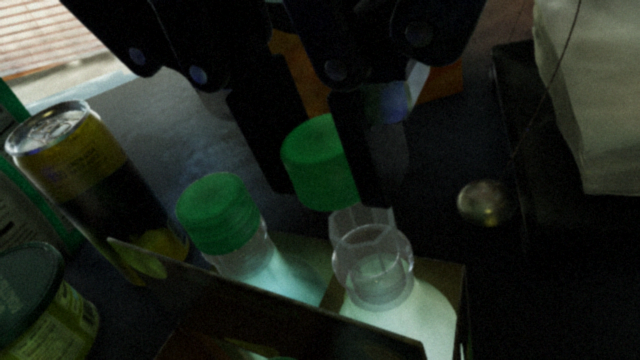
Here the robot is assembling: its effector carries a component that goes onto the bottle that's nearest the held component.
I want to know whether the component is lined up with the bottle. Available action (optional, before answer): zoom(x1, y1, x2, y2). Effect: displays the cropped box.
zoom(210, 110, 420, 320)
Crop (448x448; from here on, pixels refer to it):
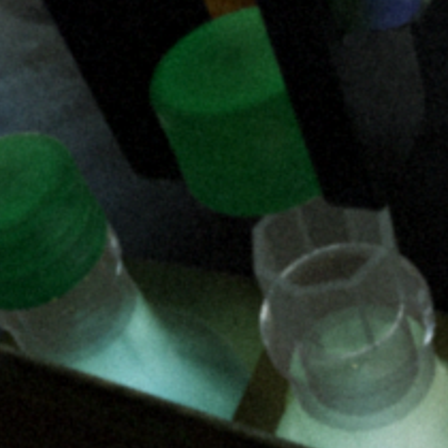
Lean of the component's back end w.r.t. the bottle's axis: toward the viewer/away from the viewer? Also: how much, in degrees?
3 deg away
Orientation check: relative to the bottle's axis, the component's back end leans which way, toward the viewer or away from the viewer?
away
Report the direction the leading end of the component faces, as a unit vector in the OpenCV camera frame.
[0.31, 0.73, 0.61]
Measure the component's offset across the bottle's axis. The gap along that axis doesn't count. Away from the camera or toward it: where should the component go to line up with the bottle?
Toward it
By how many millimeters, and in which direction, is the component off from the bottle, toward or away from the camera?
11 mm away from the camera
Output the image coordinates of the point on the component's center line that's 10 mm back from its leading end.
(255, 103)
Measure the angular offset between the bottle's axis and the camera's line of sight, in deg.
43
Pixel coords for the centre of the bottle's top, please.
(320, 236)
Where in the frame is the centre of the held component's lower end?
(276, 158)
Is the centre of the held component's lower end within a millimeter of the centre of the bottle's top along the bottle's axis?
no
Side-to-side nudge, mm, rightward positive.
2 mm
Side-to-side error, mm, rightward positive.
-2 mm
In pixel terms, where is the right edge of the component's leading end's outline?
(361, 128)
